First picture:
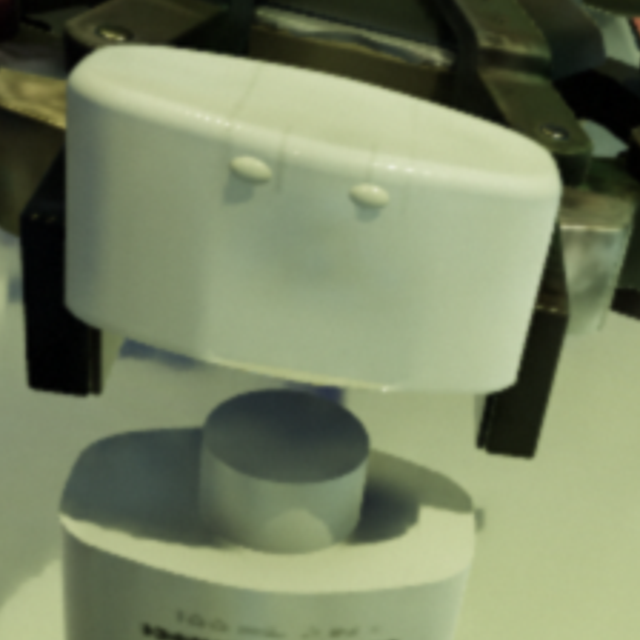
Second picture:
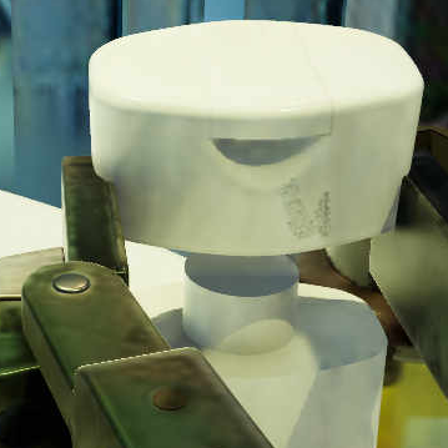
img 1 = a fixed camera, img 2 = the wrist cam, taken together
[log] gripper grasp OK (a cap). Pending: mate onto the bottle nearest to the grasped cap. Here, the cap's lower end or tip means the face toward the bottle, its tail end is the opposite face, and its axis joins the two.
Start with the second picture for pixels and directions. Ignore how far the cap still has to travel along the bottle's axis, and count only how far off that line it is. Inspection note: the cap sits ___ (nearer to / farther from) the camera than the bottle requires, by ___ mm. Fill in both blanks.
Nearer to, 2.7 mm

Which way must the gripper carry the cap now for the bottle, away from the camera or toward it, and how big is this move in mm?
Away from the camera, 2.7 mm.

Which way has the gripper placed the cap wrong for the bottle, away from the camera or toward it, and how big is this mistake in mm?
Toward the camera, 2.7 mm.

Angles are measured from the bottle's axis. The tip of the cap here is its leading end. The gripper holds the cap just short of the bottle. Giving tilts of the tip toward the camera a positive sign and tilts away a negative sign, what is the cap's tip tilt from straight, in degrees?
-8.4°
